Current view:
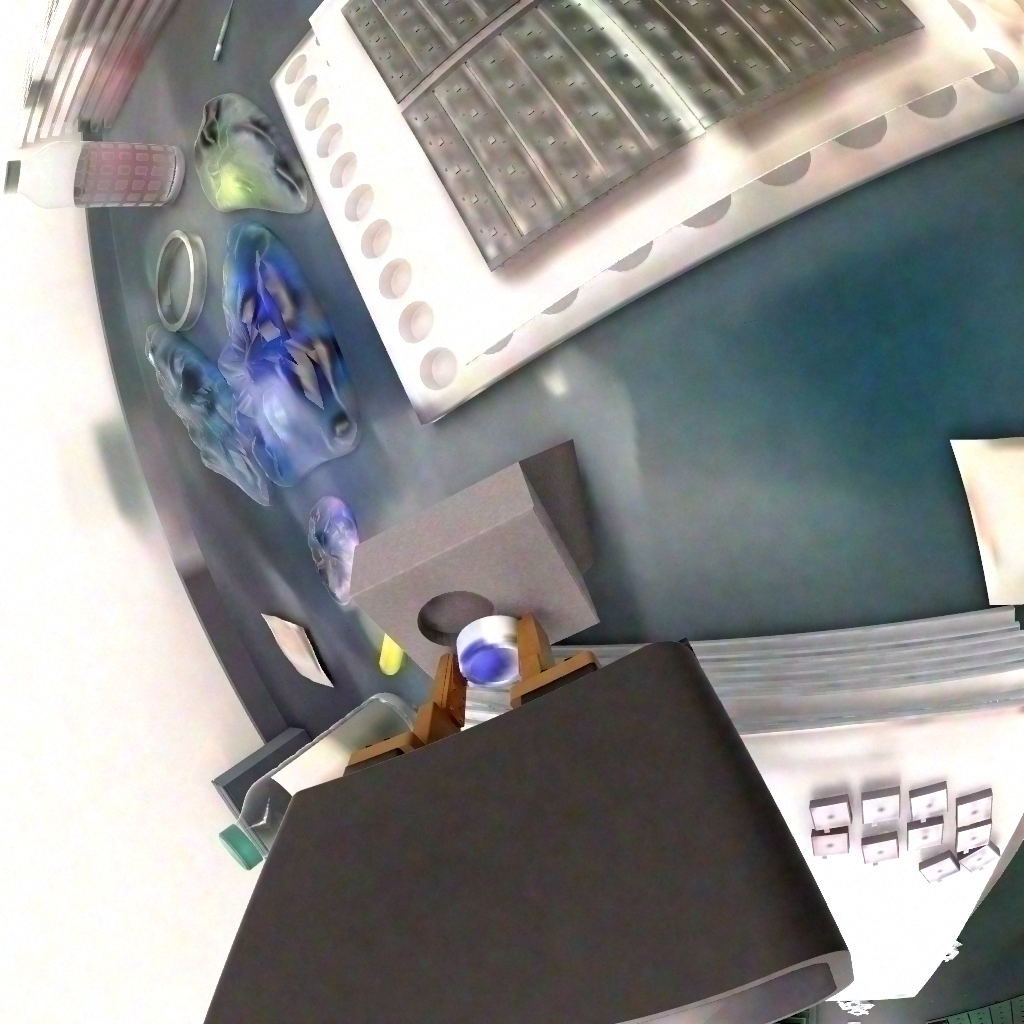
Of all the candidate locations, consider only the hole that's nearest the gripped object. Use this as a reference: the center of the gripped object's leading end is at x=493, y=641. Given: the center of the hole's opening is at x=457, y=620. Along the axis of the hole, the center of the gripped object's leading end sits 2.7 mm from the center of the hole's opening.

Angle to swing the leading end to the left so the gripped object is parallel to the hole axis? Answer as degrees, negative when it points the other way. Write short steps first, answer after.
Leading end at x=493, y=641
10 mm back along its center line: x=496, y=659
If it were straight, that would be at x=496, y=659
The difference has a component of 0.1 px to the right
At about 2.45 px/mm, that's 0.1 / 2.45 = 0.0 mm
Its rear end leans asin(0.0 / 10) = 0° that way
Answer: 0
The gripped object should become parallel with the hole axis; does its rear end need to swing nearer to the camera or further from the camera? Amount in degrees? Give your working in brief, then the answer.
If it were straight, the gripped object would be seen about 49° from end-on
It's seen about 49° from end-on
Its rear end leans 49 - 49 = 0°
Answer: 0 degrees
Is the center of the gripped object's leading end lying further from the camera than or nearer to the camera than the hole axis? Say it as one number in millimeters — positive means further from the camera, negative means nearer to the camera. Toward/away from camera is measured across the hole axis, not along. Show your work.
Leading end at x=493, y=641, hole at x=457, y=620
Gap along the axis ≈ 2.7 mm
Pushed straight in, it lands at x=492, y=636
Its miss has a component of 20.7 px further from the camera
Scale that way ≈ 1.61 px/mm
Offset = 20.7 / 1.61 = 12.9 mm
Answer: 12.9
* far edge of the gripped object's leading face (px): x=496, y=663
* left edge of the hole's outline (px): x=417, y=625
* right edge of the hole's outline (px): x=497, y=614
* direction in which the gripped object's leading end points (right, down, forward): [-0.17, -0.56, 0.81]
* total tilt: 0 degrees
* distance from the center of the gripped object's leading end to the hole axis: 18.5 mm
